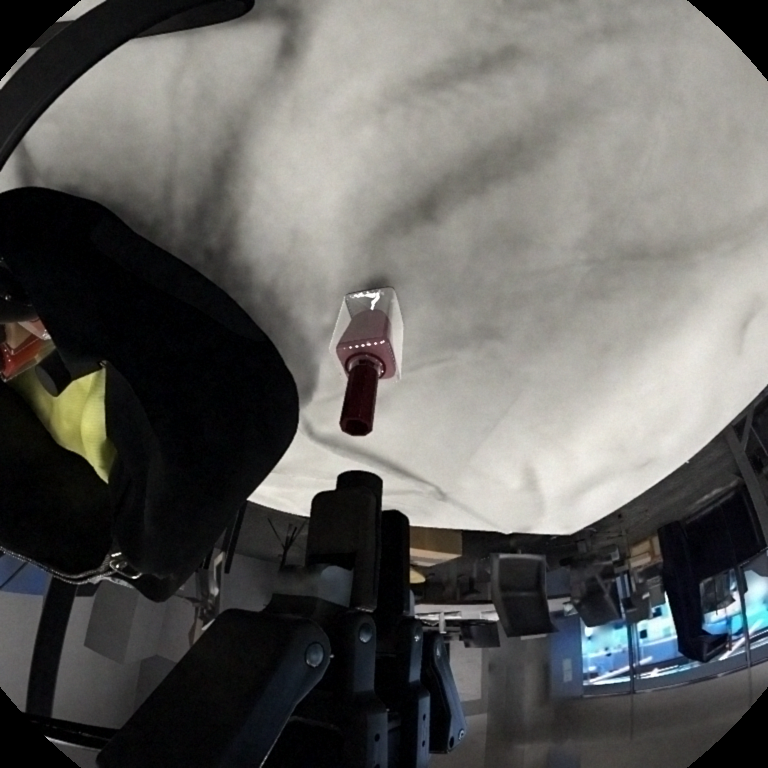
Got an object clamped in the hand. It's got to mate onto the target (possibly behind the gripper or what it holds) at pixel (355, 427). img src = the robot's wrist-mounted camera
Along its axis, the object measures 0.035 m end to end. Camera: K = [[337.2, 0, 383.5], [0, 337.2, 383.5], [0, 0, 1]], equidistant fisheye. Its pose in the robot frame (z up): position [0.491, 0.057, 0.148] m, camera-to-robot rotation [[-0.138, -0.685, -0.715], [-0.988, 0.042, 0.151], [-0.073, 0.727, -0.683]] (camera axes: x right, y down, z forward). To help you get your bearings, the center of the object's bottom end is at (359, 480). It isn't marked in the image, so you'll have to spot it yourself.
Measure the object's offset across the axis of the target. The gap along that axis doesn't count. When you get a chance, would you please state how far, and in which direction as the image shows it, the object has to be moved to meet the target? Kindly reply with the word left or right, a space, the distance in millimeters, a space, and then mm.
left 4.2 mm
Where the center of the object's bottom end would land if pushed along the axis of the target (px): (365, 440)
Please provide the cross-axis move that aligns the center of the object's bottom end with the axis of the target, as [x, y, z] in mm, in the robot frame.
[8.7, 1.9, 0.0]
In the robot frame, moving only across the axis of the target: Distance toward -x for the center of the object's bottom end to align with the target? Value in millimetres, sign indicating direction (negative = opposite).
-8.7
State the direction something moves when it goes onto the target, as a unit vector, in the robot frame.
[0.00, 0.00, -1.00]
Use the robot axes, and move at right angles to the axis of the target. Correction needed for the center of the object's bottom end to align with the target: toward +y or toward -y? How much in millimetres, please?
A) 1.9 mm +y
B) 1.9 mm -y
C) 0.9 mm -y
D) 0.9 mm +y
A
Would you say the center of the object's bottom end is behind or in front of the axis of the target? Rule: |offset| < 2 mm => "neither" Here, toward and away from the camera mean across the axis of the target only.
Behind
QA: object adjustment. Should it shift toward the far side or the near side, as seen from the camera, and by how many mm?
Near side, 7.9 mm
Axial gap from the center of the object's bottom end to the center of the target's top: 17.6 mm
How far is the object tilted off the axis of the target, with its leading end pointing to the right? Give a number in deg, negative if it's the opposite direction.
-2
